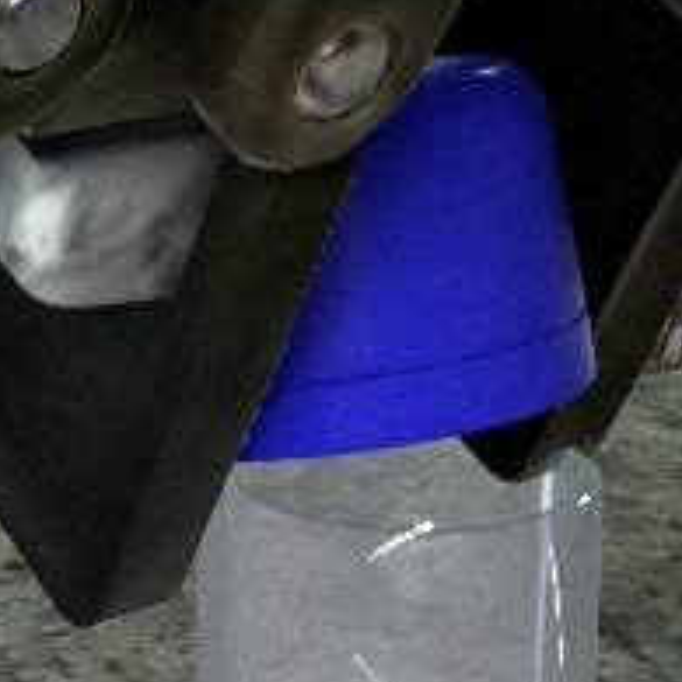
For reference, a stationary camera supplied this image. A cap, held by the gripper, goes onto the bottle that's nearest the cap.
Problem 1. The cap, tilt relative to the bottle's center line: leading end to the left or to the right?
Right
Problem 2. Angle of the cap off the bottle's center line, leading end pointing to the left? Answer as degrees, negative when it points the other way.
-10.0
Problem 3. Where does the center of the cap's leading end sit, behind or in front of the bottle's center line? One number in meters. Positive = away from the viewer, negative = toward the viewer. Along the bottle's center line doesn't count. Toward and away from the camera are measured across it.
-0.0040
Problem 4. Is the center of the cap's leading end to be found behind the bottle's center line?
No
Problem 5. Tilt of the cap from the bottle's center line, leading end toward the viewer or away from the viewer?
Toward
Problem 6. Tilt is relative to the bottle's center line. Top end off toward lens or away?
away
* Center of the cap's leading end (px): [348, 402]
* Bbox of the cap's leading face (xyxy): [109, 350, 595, 464]
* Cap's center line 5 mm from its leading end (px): [336, 322]
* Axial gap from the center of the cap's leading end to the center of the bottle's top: 0.0054 m
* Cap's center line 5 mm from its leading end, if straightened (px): [350, 324]
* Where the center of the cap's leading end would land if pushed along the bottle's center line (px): [347, 486]
